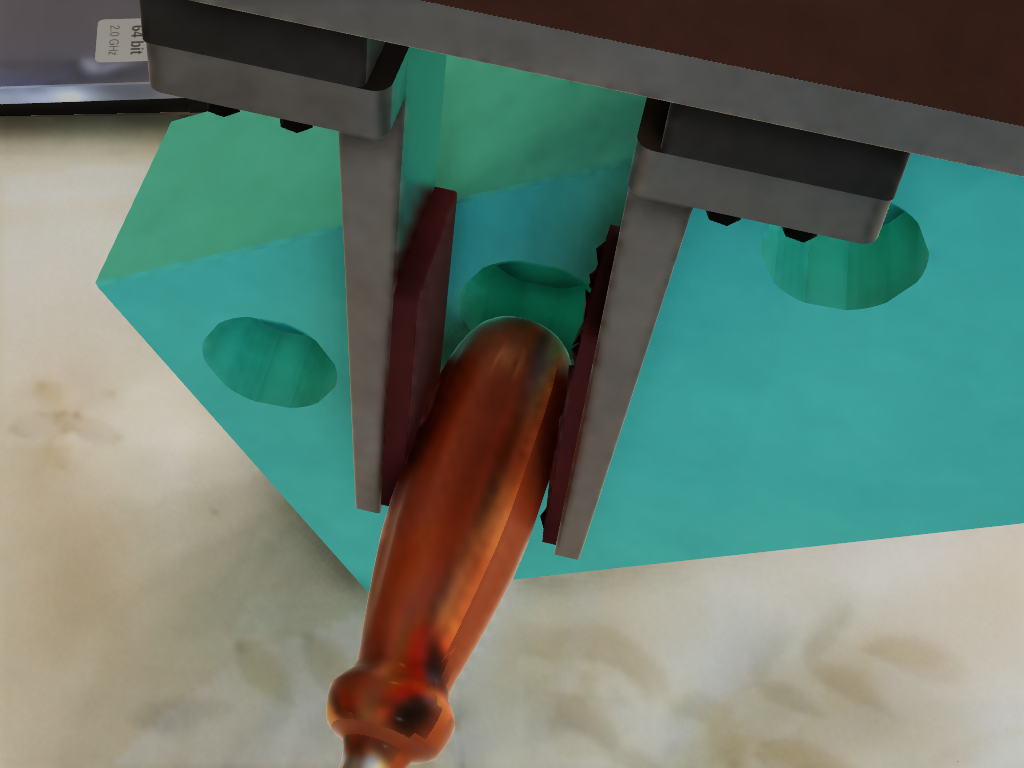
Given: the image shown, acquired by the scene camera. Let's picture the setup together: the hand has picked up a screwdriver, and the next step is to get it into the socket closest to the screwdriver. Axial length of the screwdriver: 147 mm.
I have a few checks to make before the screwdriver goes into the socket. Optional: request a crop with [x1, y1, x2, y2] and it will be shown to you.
[200, 160, 780, 740]
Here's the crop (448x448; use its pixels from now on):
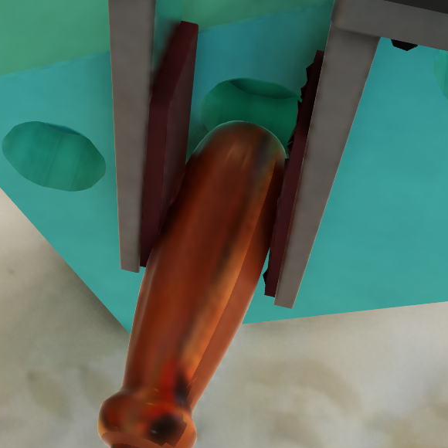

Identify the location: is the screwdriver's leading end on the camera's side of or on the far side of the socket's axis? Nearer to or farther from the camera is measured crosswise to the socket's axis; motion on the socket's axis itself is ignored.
far side

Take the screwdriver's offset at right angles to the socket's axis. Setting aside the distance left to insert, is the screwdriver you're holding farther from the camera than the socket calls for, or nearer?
Farther

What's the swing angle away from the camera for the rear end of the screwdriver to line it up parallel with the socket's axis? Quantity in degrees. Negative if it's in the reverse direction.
-8

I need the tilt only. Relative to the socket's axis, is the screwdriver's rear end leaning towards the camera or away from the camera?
away

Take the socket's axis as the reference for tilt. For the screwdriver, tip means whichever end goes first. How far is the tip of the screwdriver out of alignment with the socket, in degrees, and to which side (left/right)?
6 degrees, right

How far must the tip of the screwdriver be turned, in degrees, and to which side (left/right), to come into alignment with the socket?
6 degrees, left

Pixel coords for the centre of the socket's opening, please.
[256, 118]

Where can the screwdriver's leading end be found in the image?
[252, 135]

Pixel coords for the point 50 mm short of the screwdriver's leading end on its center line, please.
[167, 369]

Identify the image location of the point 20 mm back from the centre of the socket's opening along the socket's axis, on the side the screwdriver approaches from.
[237, 200]

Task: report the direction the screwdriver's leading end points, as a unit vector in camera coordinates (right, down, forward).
[0.29, -0.81, 0.51]

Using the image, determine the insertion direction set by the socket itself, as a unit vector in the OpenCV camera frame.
[0.17, -0.76, 0.63]

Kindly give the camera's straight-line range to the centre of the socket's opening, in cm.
22.7 cm

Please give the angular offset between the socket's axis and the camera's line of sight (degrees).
49°

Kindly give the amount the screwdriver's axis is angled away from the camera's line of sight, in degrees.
57°

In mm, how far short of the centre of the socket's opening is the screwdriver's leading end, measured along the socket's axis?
1.8 mm

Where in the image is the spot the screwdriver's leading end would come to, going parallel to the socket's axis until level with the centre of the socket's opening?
[253, 128]
